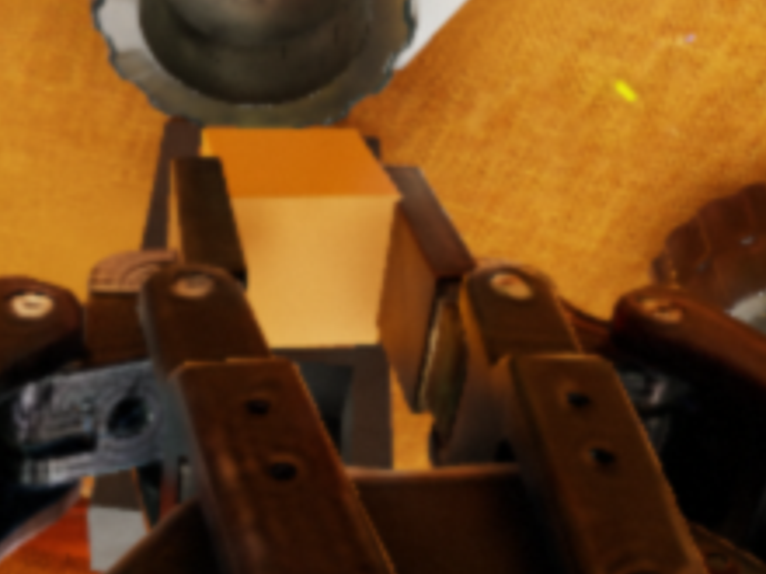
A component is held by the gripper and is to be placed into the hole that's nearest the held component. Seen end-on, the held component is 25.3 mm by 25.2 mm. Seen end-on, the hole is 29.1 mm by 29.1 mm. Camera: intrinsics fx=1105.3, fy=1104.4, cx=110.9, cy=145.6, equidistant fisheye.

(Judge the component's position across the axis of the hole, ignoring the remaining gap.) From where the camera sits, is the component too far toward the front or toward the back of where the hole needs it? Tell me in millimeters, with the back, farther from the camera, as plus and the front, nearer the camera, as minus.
+6.0 mm
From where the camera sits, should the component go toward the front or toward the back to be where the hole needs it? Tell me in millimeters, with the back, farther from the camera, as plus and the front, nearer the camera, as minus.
-6.0 mm
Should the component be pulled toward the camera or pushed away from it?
pulled
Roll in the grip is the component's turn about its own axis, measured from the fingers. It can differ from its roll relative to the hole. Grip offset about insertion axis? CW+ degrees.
-3.8°
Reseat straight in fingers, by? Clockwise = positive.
+3.8°
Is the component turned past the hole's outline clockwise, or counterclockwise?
counterclockwise
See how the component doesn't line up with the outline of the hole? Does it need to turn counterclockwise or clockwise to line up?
clockwise
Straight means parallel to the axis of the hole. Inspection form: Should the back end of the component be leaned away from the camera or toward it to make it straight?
The back end should be leaned 15.2° toward the camera.
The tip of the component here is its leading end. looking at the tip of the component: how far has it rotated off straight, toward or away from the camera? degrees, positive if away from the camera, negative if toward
-15.2°
